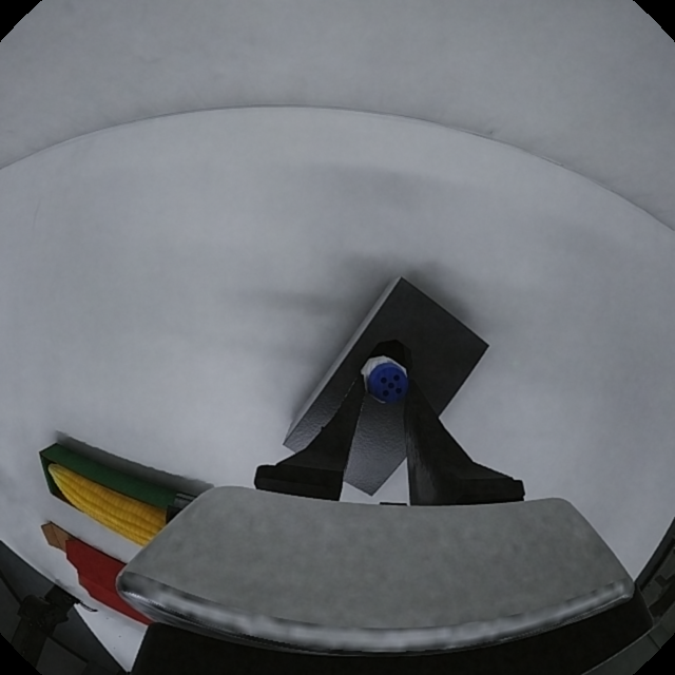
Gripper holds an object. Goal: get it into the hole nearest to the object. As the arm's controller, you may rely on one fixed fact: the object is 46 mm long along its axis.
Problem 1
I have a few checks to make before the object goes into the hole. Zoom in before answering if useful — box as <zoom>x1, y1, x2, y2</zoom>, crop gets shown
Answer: <zoom>330, 310, 440, 420</zoom>
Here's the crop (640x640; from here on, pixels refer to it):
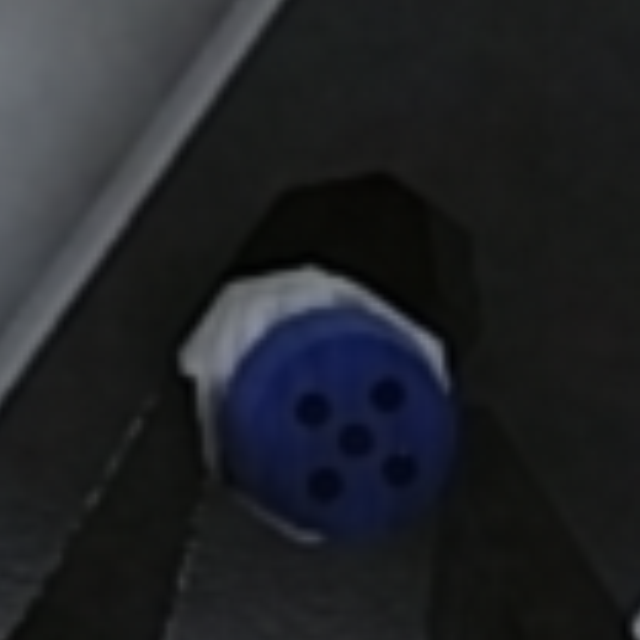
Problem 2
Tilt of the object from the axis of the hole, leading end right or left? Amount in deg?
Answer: 0°
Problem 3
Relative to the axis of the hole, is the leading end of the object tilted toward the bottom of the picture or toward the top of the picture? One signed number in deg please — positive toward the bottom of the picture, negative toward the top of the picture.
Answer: 7
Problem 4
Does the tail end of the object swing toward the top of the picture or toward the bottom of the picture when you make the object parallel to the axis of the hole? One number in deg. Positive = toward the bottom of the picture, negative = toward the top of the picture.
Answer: 7
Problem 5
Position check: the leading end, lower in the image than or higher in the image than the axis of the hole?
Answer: Lower
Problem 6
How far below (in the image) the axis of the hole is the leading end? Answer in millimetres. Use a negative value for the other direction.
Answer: 7.3
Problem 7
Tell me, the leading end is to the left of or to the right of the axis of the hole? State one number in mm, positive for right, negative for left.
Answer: -7.3
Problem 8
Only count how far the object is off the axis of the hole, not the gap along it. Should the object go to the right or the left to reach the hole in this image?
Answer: The right
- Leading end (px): [286, 374]
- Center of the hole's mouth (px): [353, 305]
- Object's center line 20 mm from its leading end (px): [312, 399]
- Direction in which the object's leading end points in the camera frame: [0.01, 0.00, 1.00]
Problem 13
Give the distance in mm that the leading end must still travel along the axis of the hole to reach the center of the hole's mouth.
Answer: Can't tell exactly when looking along the axis: roughly 0 to 17 mm. A look from the side would settle it.
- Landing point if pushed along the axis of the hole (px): [284, 371]
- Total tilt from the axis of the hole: 7°
